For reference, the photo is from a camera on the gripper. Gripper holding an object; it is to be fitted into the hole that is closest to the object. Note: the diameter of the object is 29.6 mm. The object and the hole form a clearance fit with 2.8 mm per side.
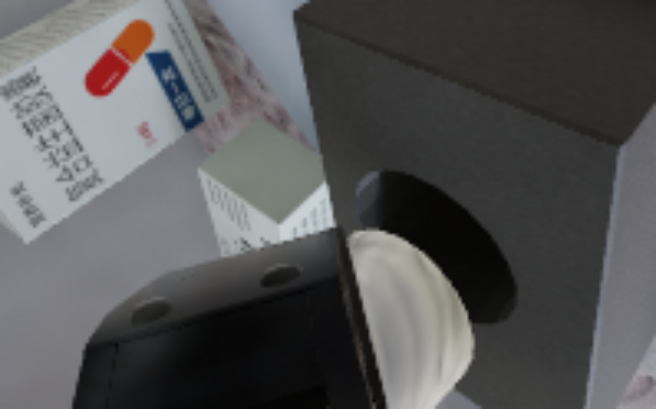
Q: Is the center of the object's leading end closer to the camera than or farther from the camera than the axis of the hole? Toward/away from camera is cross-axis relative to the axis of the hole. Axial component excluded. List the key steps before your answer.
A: Leading end at (411, 297), hole at (430, 249)
Gap along the axis ≈ 8.6 mm
Pushed straight in, it lands at (439, 263)
Its miss has a component of 5.4 px farther from the camera
Scale that way ≈ 2.66 px/mm
Offset = 5.4 / 2.66 = 2.0 mm
So: Farther
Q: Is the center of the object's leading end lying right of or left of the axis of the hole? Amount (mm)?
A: 2.8 mm right
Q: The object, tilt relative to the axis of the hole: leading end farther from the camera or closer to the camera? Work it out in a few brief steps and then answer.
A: If it were straight, the object would be seen about 65° from end-on
It's seen about 60° from end-on
Its tail end leans 65 - 60 = 5° closer to the camera, so its leading end points farther from the camera
So: Farther
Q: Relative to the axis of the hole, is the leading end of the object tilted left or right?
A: Right
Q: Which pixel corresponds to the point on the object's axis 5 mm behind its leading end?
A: (392, 314)
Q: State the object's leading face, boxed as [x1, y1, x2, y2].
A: [352, 225, 478, 368]
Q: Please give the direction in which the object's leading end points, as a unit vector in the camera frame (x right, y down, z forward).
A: [0.68, -0.40, 0.62]
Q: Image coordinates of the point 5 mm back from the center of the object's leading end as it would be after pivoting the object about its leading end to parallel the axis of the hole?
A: (393, 317)
